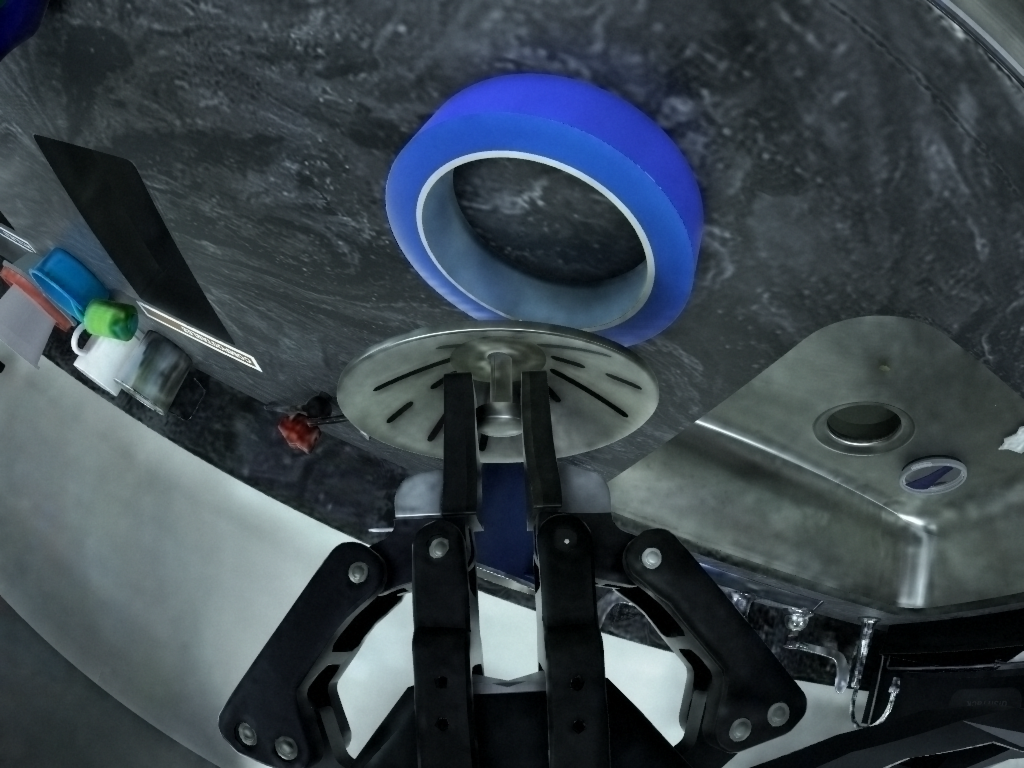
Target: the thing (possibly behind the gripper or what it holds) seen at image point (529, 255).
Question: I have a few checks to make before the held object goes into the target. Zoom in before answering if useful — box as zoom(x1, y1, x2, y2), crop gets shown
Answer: zoom(360, 90, 800, 530)
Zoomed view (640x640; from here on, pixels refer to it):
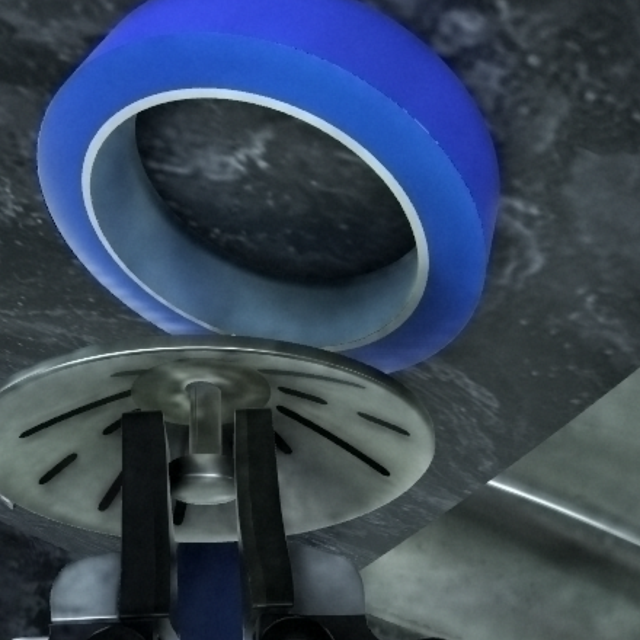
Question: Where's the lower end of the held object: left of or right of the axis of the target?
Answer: Right
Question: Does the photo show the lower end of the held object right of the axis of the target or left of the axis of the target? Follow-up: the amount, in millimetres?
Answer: Right, 3.5 mm
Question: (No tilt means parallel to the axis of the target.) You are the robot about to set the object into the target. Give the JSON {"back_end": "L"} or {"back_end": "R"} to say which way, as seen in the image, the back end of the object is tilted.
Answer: {"back_end": "R"}
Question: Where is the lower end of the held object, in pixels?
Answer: (200, 386)
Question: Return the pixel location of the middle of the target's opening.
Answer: (247, 240)
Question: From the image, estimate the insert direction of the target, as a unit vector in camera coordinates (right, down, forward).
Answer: [0.34, -0.83, 0.43]
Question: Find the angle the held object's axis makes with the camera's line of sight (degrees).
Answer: 61°
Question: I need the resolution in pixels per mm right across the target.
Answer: 4.5
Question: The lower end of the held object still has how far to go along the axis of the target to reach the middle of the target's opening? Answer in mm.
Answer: 38.7 mm
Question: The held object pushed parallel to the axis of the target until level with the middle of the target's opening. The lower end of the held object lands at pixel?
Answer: (262, 245)
